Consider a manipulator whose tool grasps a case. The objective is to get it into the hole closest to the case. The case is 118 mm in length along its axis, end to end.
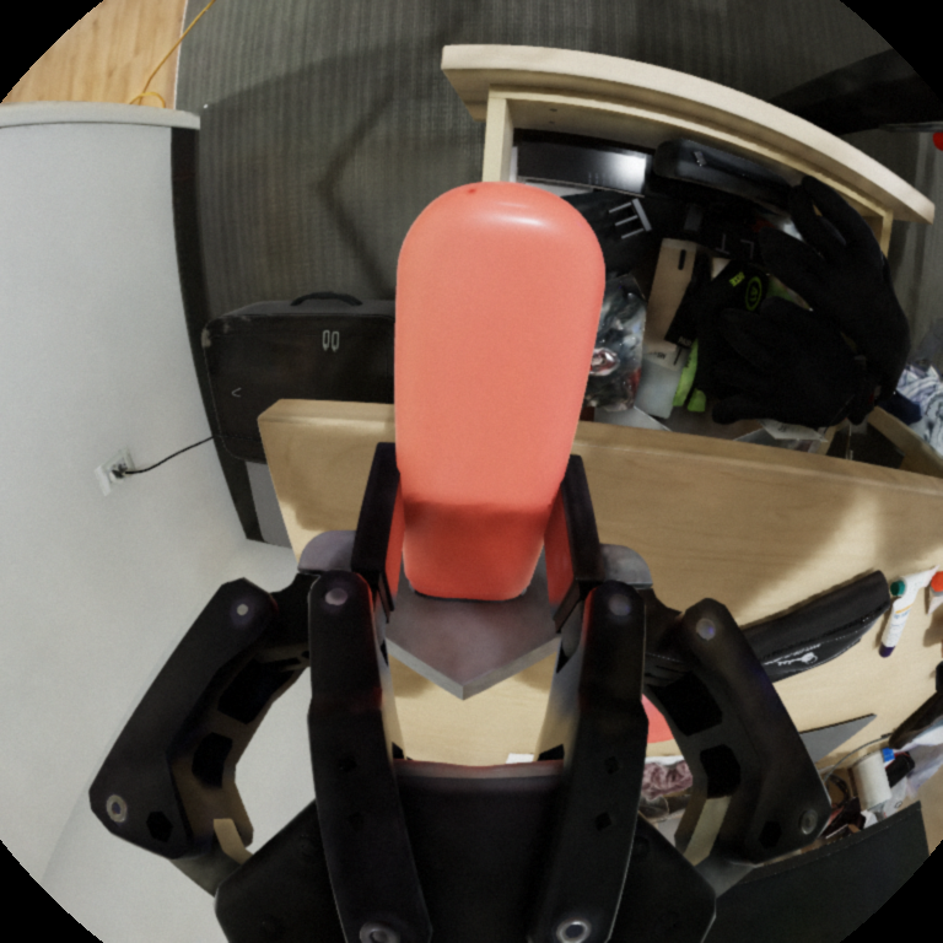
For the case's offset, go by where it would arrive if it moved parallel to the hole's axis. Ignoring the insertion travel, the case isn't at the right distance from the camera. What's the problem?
It's too close to the camera.
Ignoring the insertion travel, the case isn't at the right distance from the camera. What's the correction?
Move it farther from the camera.
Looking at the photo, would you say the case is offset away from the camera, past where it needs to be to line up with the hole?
No
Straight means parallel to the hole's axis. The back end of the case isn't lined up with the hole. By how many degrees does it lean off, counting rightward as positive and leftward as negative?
+3.0°
